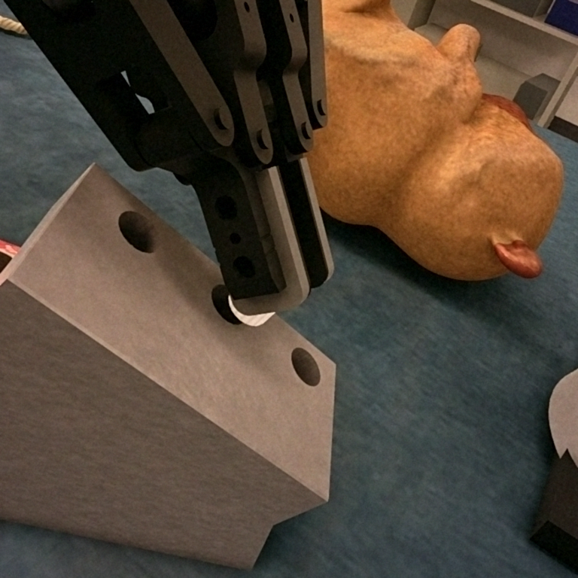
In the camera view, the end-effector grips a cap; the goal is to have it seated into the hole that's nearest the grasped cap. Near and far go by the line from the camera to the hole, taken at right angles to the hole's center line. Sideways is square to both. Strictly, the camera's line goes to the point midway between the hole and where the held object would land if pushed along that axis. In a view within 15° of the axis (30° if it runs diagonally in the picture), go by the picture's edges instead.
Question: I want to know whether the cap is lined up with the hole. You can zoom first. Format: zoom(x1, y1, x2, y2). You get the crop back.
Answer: zoom(170, 260, 280, 370)
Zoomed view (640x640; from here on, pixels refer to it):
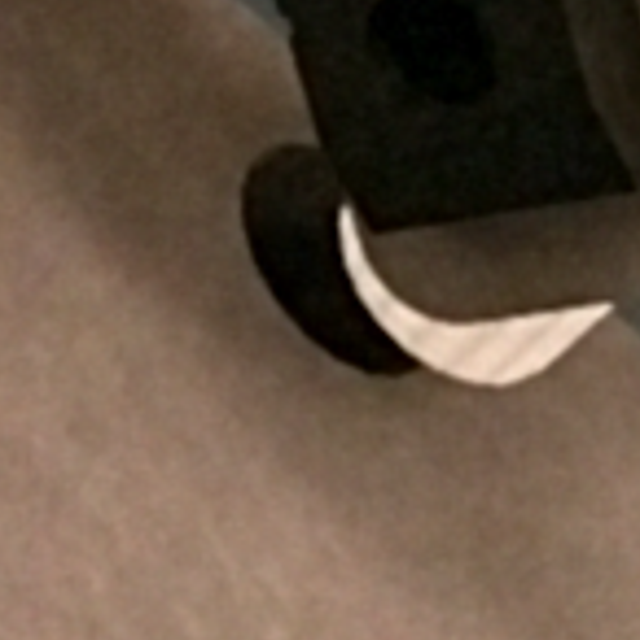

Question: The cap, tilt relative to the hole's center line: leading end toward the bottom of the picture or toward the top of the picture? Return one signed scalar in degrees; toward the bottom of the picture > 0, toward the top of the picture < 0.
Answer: 7

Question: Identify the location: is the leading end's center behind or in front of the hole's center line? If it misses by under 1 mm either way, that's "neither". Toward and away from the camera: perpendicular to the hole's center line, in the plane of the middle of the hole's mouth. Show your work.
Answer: Leading end at (433, 289), hole at (344, 258)
Gap along the axis ≈ 5.8 mm
Pushed straight in, it lands at (359, 341)
Its miss has a component of 36.0 px toward the viewer
Scale that way ≈ 10.79 px/mm
Offset = 36.0 / 10.79 = 3.3 mm
So: In front
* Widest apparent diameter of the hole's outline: 267 px
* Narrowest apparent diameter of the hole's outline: 153 px
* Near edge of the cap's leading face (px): (372, 333)
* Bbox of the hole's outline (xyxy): [240, 143, 443, 376]
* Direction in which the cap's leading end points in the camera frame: [-0.64, 0.59, 0.49]
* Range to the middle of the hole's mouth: 19.2 cm
